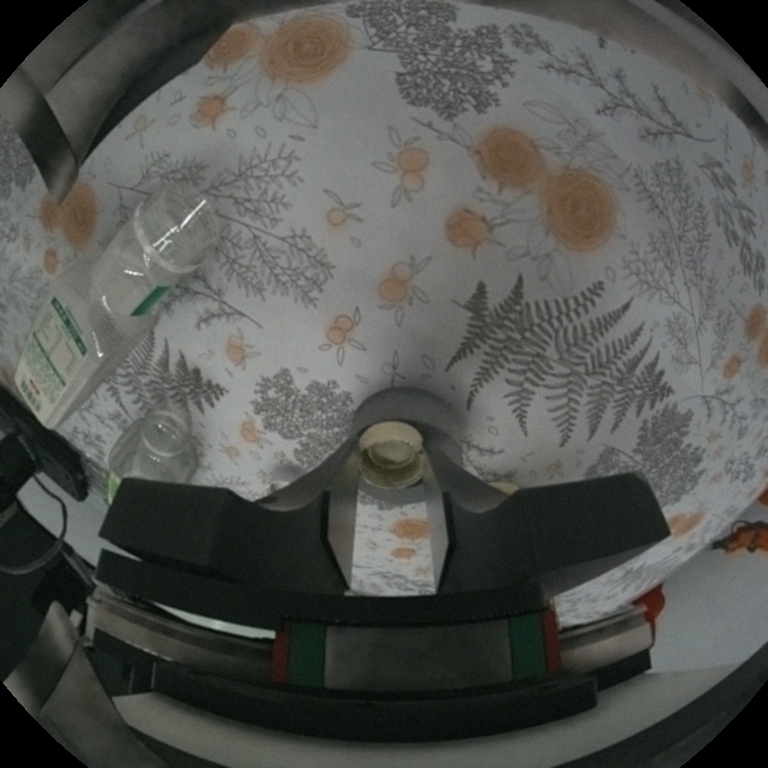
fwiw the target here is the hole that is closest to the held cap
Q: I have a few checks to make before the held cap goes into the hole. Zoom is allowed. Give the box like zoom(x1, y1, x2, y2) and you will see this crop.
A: zoom(260, 300, 480, 520)
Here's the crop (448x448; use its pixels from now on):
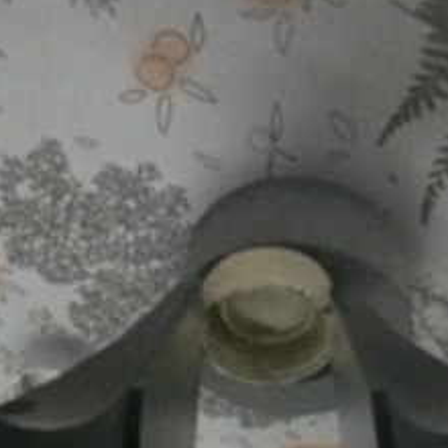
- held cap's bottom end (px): [268, 298]
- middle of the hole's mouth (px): [289, 341]
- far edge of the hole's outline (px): [285, 383]
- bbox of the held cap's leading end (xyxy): [202, 246, 333, 344]
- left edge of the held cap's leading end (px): [202, 295]
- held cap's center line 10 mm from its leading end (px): [267, 328]
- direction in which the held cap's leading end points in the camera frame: [0.03, -0.51, 0.86]
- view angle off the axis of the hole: 45°
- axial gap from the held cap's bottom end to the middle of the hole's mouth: 5 mm
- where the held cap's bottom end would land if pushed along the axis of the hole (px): [269, 283]
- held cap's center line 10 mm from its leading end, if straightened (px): [265, 328]

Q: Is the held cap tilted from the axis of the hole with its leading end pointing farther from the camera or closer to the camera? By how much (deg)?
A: 0°

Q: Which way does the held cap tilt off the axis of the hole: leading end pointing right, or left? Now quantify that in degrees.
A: left, 3°

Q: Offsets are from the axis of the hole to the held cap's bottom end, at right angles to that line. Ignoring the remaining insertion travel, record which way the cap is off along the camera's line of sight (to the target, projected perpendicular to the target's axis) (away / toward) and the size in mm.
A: Toward, 19 mm

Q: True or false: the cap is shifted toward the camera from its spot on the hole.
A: True
